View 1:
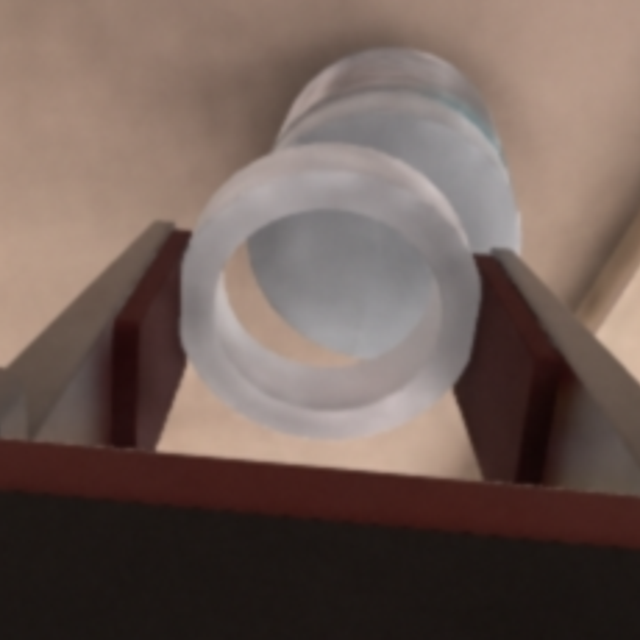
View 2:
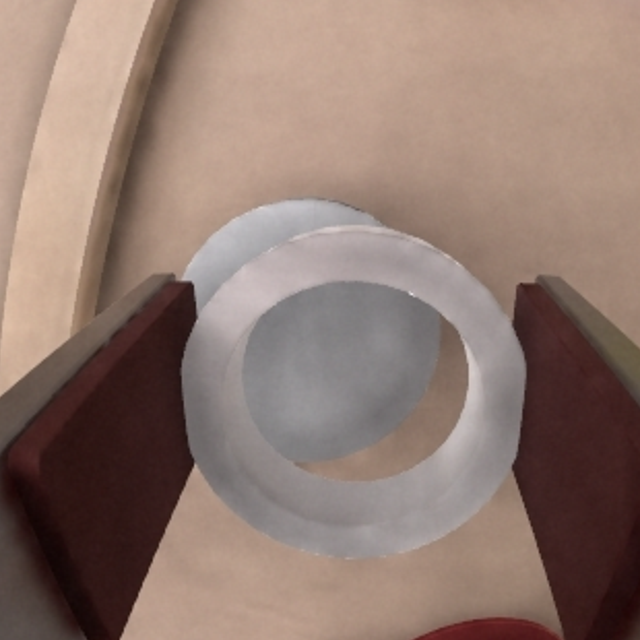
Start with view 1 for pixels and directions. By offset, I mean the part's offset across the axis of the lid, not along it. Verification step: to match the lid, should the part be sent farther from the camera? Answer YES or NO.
YES
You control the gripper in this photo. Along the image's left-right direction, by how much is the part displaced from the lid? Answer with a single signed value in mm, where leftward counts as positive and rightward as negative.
+8.0 mm
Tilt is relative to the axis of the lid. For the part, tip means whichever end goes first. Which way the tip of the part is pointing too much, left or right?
It points too much to the left.
